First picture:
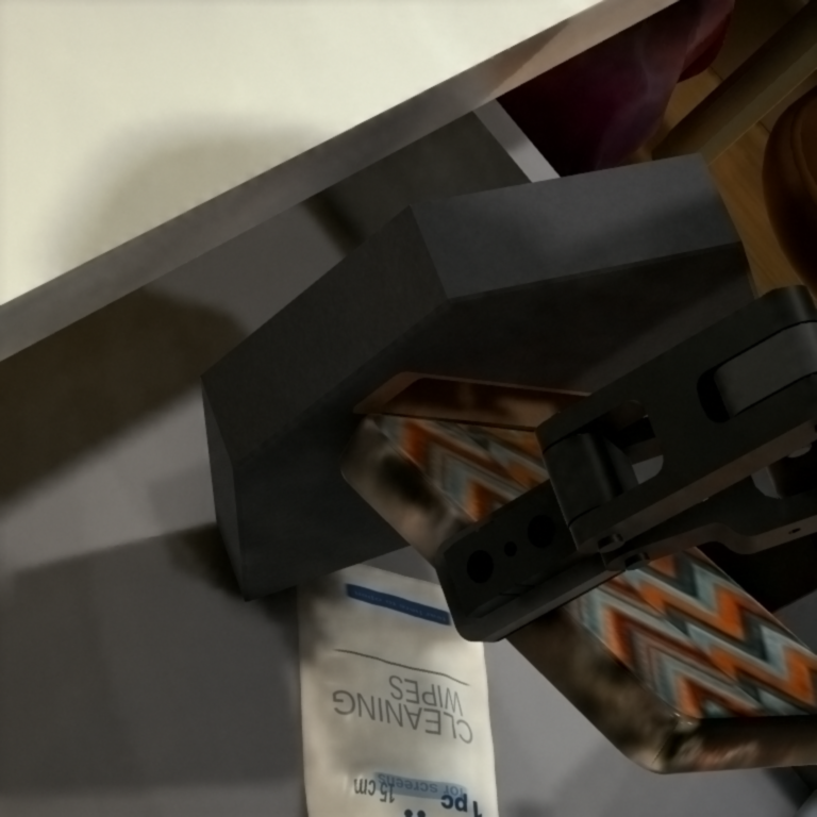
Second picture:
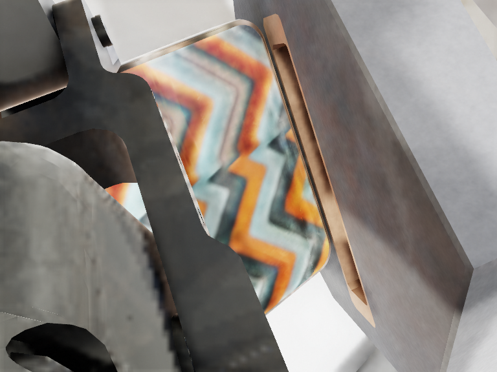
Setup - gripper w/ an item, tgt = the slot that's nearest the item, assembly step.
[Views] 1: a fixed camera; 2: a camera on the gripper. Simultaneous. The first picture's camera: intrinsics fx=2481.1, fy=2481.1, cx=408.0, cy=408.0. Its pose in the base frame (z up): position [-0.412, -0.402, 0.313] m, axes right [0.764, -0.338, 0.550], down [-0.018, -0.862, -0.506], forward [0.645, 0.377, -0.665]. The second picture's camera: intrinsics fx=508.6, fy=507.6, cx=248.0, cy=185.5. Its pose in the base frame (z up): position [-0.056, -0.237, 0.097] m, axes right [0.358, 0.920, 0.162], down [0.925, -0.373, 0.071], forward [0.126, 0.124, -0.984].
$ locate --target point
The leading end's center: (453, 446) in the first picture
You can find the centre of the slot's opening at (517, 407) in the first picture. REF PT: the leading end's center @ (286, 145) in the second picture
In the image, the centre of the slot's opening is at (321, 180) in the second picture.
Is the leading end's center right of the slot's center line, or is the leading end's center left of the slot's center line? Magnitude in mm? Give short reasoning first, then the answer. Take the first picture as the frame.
Leading end at (453, 446), slot at (517, 407)
Gap along the axis ≈ 3.5 mm
Pushed straight in, it lands at (448, 433)
Its miss has a component of 73.8 px left
Scale that way ≈ 4.43 px/mm
Offset = 73.8 / 4.43 = 16.7 mm
Final answer: left, 16.7 mm

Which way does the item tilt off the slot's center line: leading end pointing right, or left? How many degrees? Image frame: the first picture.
left, 21 degrees

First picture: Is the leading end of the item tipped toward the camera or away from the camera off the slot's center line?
away

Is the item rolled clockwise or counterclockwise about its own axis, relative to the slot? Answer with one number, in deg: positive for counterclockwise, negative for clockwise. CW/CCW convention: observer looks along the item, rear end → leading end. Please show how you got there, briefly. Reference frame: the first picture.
Across its leading end, its midline runs from (438, 471) to (468, 421)
Matched to the slot, that would run from (439, 471) to (467, 421)
So it's rolled about 2° clockwise
Final answer: -2
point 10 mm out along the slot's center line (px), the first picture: (532, 445)
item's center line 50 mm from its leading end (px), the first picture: (597, 581)
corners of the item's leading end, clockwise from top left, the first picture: (361, 408), (565, 432), (536, 480), (330, 461)
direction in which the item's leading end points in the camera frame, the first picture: [-0.61, -0.57, 0.55]
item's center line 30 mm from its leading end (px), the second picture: (212, 190)
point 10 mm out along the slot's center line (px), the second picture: (290, 193)
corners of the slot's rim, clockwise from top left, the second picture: (271, 45), (285, 42), (368, 307), (348, 287)
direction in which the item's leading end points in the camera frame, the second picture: [0.73, -0.46, 0.51]
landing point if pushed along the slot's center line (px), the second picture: (296, 141)

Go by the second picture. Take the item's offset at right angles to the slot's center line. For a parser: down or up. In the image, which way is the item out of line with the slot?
up

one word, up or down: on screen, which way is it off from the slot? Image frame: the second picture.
up

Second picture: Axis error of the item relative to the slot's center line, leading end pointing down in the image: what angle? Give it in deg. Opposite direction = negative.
-9

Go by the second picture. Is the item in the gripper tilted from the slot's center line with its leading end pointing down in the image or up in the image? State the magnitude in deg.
up, 9 degrees
